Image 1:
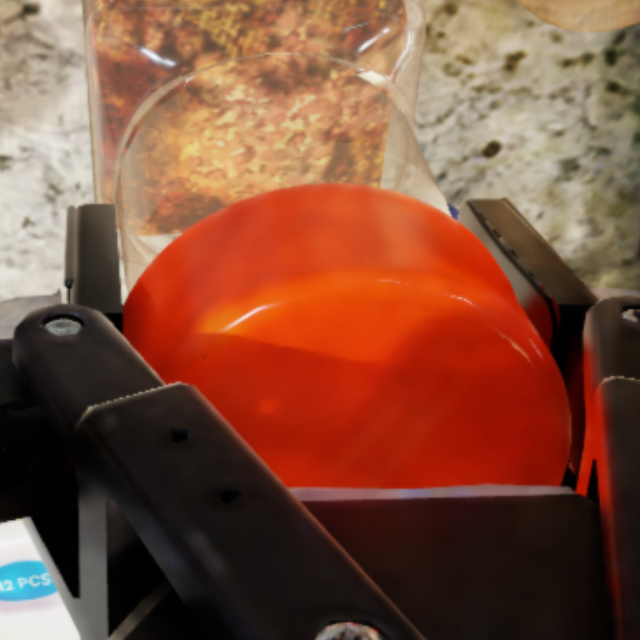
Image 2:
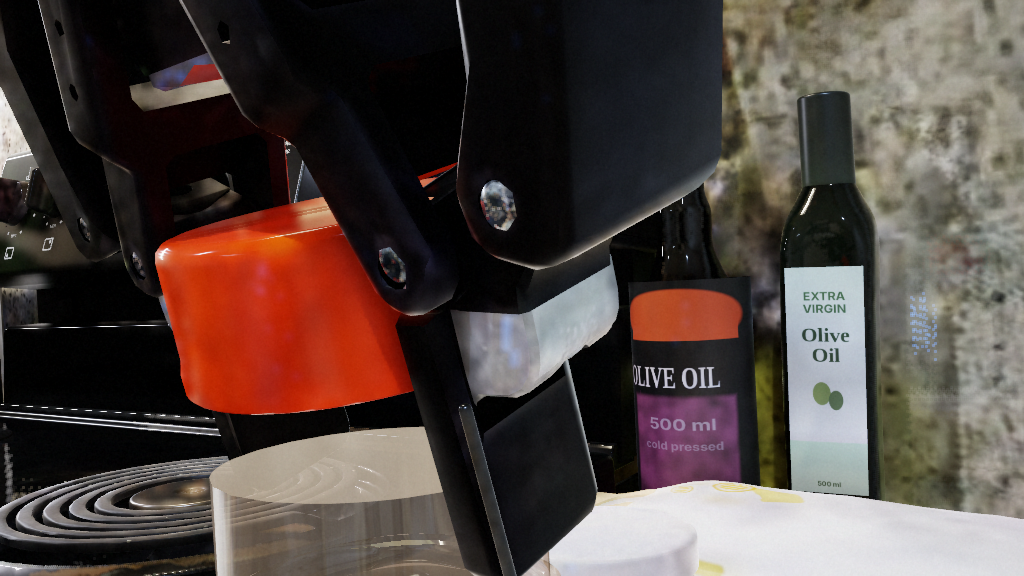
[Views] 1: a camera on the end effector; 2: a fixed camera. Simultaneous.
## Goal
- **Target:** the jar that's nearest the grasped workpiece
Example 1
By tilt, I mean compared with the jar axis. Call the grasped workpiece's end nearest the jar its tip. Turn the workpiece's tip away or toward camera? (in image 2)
toward
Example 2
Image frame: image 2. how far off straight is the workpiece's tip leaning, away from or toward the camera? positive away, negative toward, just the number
+11°
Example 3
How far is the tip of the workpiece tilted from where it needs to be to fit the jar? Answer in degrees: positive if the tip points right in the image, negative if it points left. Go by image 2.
+9°
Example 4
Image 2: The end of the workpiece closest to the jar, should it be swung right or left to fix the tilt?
It should be swung left.
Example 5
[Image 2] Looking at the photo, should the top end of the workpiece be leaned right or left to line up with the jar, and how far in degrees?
Right, 9°
